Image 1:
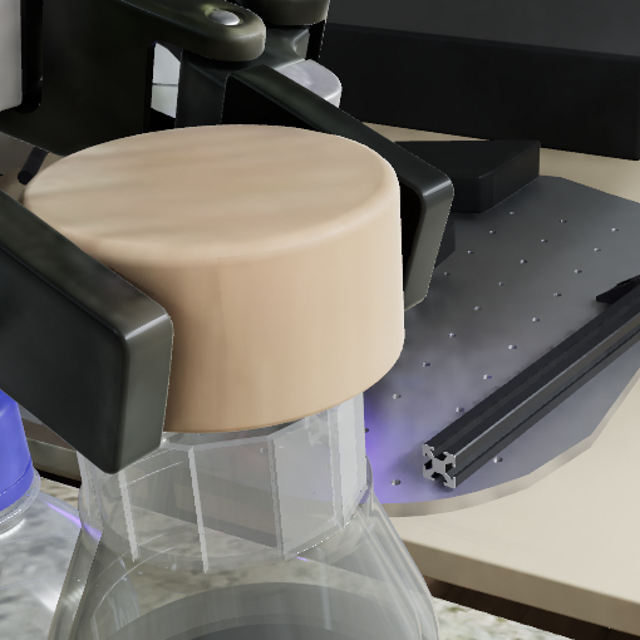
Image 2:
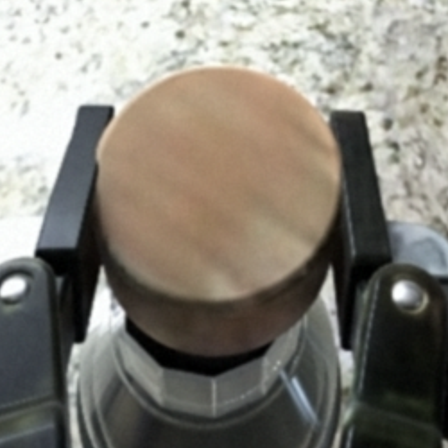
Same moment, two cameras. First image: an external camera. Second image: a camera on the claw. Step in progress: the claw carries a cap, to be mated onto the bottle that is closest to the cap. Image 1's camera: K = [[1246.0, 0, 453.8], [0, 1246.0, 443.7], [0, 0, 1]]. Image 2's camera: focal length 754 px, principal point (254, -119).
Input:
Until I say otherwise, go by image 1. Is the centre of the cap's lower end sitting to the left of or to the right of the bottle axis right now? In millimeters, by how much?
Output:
Right, 2.3 mm

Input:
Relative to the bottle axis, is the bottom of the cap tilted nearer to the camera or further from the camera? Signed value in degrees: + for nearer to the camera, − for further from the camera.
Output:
0.6

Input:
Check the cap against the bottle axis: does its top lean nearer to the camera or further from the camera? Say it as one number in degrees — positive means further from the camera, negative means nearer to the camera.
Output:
0.6

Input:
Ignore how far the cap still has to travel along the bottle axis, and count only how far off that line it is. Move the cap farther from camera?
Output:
Yes

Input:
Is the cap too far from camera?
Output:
No
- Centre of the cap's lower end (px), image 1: (229, 345)
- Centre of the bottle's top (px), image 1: (215, 372)
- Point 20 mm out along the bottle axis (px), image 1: (199, 238)
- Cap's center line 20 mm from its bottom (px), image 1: (212, 202)
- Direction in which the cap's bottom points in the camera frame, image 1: [0.01, 0.85, 0.52]
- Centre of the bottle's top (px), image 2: (207, 269)
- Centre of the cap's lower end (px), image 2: (218, 226)
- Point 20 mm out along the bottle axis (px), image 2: (206, 223)
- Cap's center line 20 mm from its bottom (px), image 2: (218, 177)
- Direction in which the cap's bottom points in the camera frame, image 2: [-0.03, 0.75, 0.66]
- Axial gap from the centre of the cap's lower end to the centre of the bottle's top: 6.8 mm
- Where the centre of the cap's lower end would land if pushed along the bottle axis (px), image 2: (218, 241)
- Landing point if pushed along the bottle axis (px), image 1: (234, 389)

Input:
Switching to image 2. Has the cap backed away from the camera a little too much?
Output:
Yes

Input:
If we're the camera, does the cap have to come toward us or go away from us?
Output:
toward us
